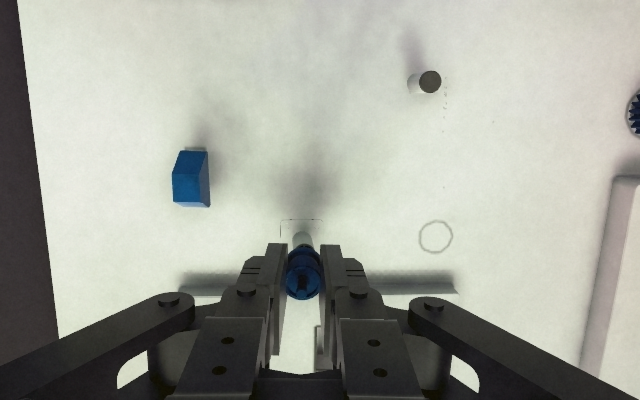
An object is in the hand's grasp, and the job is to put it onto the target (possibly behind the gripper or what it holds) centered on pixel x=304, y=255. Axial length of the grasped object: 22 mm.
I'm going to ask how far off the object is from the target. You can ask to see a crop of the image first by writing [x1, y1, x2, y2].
[270, 210, 370, 310]
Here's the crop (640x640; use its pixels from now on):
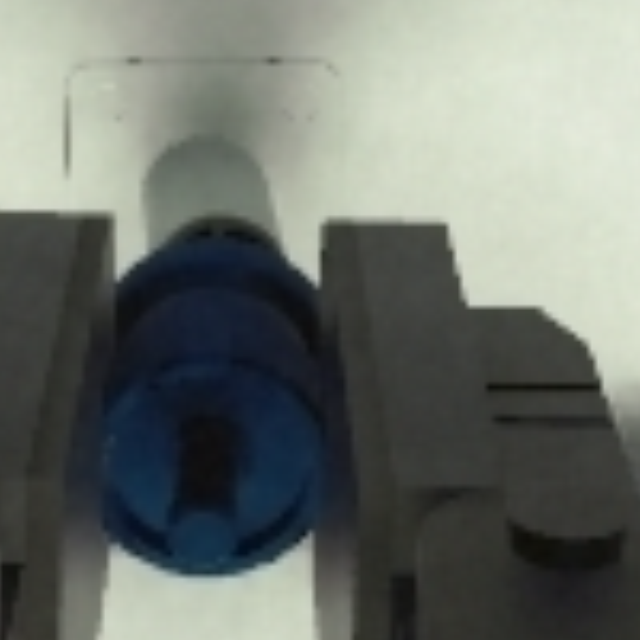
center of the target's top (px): (220, 290)
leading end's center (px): (216, 343)
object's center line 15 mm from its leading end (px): (211, 466)
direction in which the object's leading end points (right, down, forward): [-0.02, -0.30, 0.95]
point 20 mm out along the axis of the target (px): (236, 428)
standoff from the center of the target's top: 1.5 mm
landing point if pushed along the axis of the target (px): (215, 333)
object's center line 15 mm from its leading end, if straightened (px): (227, 448)
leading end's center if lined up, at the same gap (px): (221, 300)
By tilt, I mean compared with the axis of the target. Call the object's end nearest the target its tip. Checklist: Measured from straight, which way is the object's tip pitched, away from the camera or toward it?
The tip is pitched 3.6° toward the camera.
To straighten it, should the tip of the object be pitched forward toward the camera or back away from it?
The tip should be pitched back away from the camera.
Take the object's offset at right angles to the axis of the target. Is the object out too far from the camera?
Yes
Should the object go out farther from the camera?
No
